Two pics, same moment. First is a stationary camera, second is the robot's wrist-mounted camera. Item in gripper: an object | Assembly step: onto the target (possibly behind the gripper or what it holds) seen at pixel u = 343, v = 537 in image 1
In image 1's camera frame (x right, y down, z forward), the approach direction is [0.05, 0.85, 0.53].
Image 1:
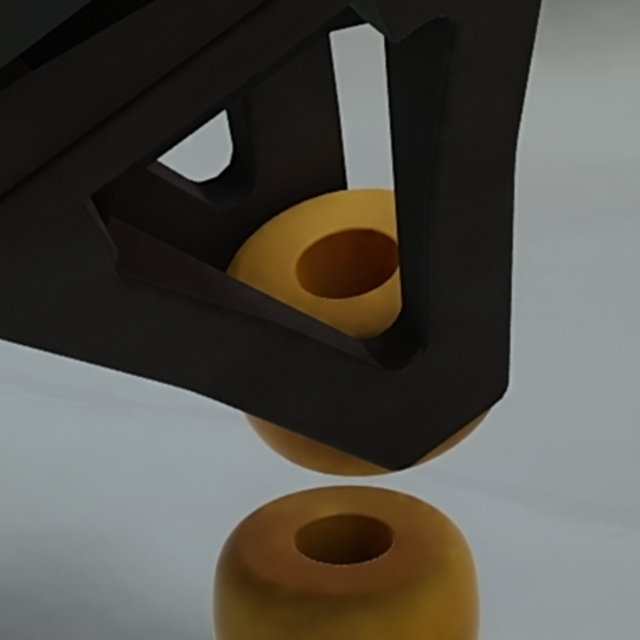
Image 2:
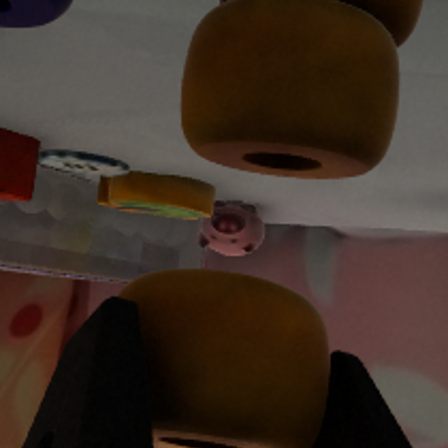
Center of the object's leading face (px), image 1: (379, 399)
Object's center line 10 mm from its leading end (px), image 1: (362, 326)
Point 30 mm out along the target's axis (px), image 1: (334, 284)
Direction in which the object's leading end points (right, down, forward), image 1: [0.20, 0.70, 0.69]
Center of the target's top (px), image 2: (281, 162)
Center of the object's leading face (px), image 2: (223, 298)
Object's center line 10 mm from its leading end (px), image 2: (212, 375)
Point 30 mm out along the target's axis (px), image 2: (256, 392)
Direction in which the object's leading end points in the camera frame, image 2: [0.13, -0.92, 0.38]
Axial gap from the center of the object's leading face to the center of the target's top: 18.6 mm
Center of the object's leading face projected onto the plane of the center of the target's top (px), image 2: (239, 157)
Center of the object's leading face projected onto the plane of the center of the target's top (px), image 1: (383, 554)

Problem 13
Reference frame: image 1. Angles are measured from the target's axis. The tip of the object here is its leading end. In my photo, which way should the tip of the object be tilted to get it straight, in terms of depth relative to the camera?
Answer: Toward the camera

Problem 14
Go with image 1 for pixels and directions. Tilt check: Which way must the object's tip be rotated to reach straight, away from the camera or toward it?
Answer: The tip must be rotated 13° toward the camera.

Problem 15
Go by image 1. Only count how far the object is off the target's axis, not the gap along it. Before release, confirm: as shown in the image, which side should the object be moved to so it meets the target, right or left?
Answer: Left

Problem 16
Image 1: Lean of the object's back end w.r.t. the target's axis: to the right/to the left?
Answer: Left

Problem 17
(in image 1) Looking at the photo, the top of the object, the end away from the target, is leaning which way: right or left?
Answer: left

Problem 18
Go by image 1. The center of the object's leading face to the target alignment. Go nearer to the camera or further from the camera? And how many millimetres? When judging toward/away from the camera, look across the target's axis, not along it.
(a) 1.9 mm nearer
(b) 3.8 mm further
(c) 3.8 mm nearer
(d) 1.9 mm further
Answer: b

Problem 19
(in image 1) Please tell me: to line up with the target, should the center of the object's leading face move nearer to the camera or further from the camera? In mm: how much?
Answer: 3.8 mm further

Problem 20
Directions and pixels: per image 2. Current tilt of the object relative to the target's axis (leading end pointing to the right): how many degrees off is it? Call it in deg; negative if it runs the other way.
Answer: 1

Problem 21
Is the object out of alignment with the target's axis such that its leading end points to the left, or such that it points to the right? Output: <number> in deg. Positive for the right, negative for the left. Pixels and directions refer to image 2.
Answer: 1
